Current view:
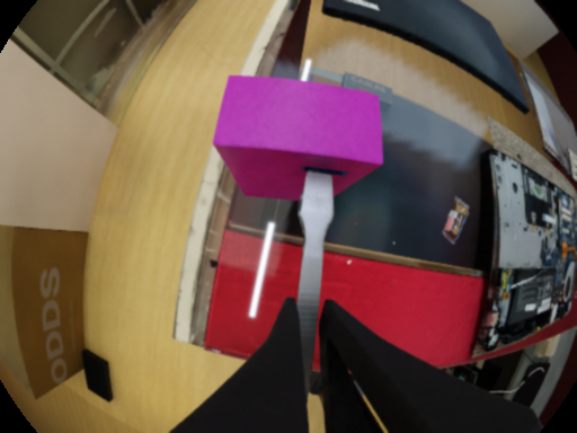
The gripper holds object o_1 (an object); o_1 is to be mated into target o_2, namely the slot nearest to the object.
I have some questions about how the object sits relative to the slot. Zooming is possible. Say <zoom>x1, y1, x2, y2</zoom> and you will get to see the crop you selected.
<zoom>220, 100, 410, 290</zoom>
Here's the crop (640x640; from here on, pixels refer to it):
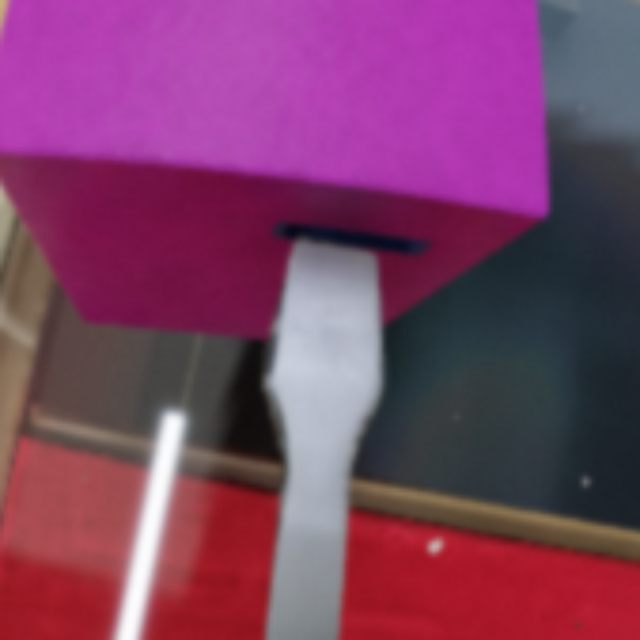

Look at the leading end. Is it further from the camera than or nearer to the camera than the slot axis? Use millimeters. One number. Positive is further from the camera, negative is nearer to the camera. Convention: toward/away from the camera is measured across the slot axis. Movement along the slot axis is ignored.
-7

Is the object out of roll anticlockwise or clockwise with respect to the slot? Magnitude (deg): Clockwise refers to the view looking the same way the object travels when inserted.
2° anticlockwise

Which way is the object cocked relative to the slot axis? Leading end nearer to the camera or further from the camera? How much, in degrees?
1° further

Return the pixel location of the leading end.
(335, 239)

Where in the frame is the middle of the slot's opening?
(351, 238)

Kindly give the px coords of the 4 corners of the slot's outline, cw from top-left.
(288, 223), (423, 241), (409, 253), (281, 237)

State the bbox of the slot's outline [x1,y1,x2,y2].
[281, 223, 423, 253]

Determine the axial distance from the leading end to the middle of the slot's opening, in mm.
2

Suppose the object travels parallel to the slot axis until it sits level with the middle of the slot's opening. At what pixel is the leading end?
(336, 221)

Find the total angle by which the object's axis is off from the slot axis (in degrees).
1

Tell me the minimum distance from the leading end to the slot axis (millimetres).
7
